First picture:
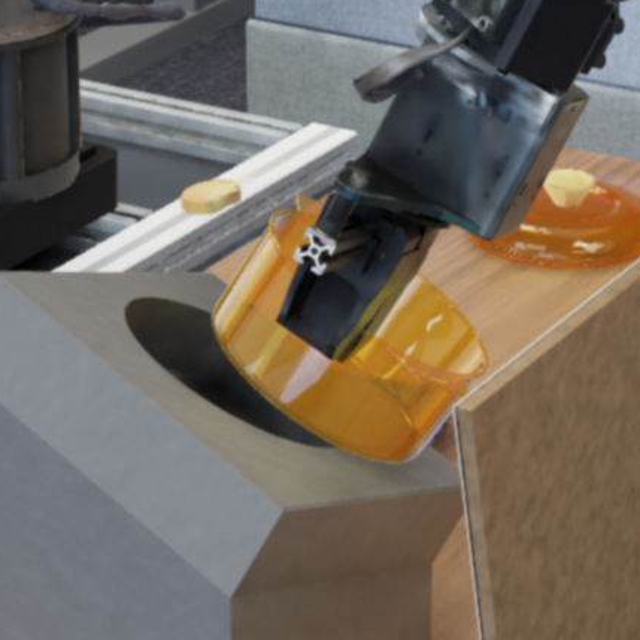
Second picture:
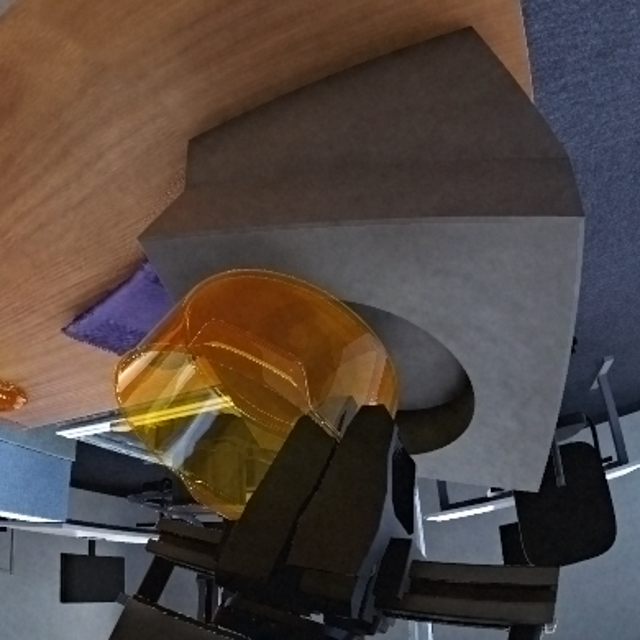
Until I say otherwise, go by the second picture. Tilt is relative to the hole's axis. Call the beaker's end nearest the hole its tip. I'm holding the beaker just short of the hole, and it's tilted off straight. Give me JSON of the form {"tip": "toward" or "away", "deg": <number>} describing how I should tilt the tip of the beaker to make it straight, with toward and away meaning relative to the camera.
{"tip": "toward", "deg": 4}
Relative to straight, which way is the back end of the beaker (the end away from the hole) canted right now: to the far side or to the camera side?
Camera side
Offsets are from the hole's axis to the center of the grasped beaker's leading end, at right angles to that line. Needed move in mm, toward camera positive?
-2.8 mm
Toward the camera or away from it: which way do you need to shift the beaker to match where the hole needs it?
Away
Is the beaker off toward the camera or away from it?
toward
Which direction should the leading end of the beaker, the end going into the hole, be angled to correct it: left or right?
left
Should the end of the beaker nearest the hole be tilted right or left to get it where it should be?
left
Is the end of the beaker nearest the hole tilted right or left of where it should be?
right
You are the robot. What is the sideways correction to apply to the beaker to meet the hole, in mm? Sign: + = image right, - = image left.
+25.7 mm
